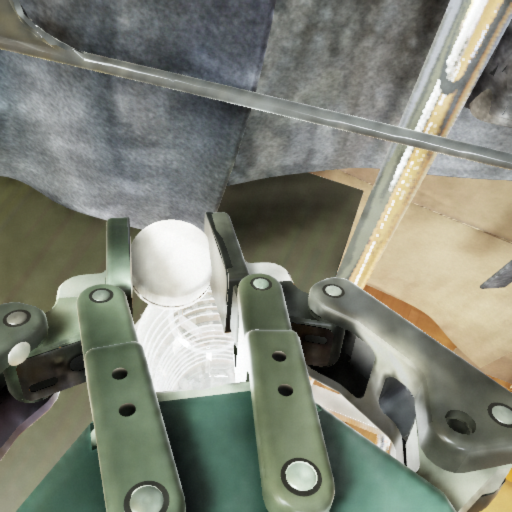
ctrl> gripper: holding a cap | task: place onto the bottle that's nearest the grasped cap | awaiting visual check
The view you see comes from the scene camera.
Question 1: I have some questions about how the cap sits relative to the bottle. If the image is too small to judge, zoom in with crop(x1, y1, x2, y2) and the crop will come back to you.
crop(60, 180, 300, 420)
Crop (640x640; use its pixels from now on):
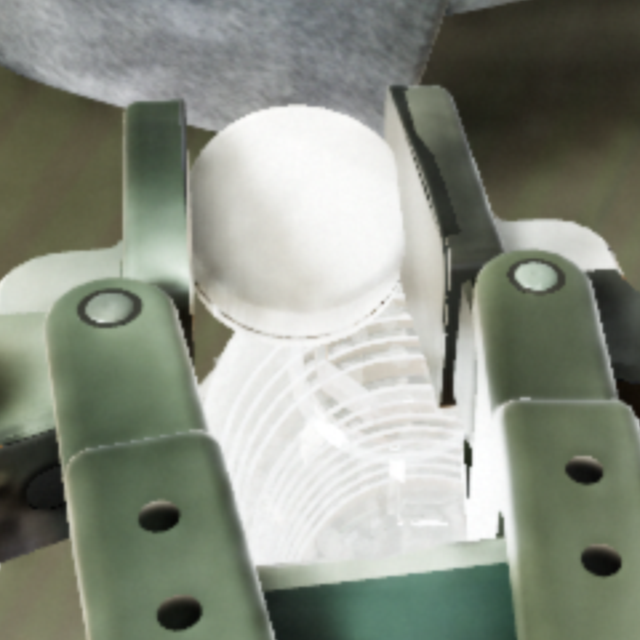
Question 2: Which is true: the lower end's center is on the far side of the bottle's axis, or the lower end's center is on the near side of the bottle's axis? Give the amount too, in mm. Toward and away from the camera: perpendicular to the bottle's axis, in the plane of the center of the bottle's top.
far side, 11 mm
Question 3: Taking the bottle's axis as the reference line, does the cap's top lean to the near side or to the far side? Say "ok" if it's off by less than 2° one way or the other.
near side
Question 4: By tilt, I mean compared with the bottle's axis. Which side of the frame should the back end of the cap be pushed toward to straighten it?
Left
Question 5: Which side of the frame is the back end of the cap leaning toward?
Right
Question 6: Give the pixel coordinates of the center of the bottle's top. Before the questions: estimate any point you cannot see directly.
(395, 321)
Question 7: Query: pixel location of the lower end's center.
(297, 242)
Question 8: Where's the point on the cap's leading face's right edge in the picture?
(406, 230)
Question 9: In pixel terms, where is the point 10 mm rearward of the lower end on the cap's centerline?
(299, 209)
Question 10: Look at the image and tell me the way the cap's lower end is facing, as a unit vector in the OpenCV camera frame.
[-0.18, 0.43, 0.89]
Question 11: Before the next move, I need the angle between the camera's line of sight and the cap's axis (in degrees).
23.6°
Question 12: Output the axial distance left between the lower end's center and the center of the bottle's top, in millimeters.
5 mm
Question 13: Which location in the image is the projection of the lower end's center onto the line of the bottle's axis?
(394, 305)
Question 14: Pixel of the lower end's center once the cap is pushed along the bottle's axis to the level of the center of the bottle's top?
(300, 259)
